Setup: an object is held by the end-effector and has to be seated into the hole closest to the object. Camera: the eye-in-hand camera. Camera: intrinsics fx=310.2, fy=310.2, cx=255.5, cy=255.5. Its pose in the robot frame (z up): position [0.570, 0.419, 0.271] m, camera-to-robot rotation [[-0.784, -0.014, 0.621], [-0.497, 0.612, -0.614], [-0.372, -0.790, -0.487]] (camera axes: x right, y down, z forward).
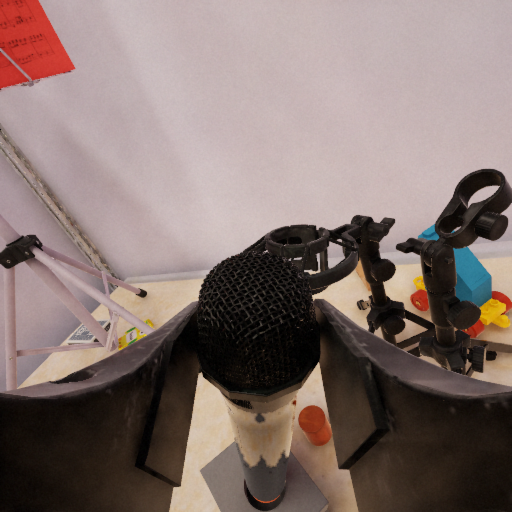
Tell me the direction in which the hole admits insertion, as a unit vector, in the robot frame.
[0.32, 0.00, -0.95]
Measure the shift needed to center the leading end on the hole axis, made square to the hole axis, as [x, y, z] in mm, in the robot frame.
[1.4, 0.9, 0.5]
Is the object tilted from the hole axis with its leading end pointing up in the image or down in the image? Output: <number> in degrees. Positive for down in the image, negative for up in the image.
1
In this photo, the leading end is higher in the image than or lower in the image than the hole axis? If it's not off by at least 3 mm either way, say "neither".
neither
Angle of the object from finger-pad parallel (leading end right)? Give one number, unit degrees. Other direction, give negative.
0
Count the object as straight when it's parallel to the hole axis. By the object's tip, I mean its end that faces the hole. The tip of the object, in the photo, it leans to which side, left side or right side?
left
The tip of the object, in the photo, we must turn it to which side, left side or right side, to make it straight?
right
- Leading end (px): x=265, y=480
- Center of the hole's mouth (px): x=264, y=484
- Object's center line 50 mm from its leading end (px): x=264, y=461
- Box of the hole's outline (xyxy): [243, 459, 286, 511]
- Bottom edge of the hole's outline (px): x=265, y=511
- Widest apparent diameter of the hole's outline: 52 px
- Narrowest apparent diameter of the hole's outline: 42 px
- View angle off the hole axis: 13°
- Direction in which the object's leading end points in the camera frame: [0.04, 0.75, 0.66]
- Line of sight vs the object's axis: 13°
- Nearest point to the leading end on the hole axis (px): x=263, y=480
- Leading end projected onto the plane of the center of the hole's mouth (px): x=266, y=483
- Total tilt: 4°
